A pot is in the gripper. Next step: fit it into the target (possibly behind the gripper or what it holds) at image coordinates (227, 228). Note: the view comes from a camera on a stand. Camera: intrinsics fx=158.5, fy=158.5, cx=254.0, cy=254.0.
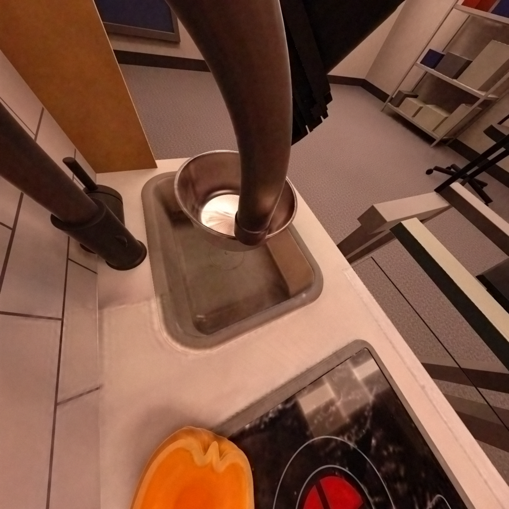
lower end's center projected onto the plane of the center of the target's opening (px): (234, 223)
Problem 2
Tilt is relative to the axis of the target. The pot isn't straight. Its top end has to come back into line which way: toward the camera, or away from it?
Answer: away
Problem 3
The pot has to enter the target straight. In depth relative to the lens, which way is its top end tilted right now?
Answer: Toward the lens
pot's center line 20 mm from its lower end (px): (237, 207)
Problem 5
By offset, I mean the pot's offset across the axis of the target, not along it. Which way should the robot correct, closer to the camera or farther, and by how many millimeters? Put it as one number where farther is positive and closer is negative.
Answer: -8.5 mm
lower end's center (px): (235, 218)
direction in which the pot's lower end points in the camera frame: [-0.23, 0.43, 0.87]
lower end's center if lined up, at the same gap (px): (227, 223)
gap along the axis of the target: 10.1 mm
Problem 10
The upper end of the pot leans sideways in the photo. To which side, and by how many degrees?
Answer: Right, 4°
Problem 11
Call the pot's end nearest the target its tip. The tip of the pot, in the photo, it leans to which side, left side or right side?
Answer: left
